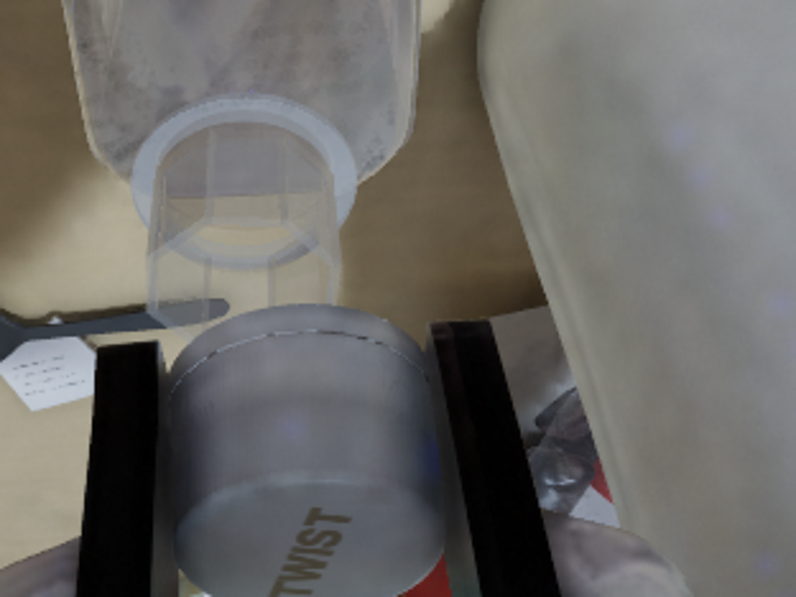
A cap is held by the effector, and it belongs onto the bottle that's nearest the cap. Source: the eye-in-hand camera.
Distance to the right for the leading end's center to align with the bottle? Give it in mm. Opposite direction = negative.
-6.8
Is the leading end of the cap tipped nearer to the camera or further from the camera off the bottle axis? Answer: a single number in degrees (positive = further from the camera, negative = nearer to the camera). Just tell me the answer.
-4
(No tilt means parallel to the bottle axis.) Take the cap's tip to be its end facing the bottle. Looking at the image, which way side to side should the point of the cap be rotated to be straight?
Right
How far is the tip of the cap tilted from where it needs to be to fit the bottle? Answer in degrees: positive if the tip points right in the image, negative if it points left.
-2°
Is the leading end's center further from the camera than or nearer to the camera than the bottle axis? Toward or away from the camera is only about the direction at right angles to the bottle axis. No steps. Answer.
Further
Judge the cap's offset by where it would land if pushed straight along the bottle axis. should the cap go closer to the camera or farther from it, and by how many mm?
closer to the camera, 3.2 mm
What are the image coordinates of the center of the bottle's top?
[242, 289]
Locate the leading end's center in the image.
[298, 388]
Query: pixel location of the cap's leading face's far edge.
[297, 462]
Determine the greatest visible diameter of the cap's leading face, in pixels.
264
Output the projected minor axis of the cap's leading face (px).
157
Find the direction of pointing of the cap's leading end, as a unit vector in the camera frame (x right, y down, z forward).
[-0.01, -0.66, 0.75]
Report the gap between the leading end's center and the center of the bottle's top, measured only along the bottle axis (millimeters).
13.8
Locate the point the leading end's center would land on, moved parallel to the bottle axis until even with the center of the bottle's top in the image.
[294, 305]
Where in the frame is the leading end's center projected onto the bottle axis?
[241, 372]
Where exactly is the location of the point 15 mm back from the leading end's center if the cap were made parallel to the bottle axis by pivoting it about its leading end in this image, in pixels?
[302, 495]
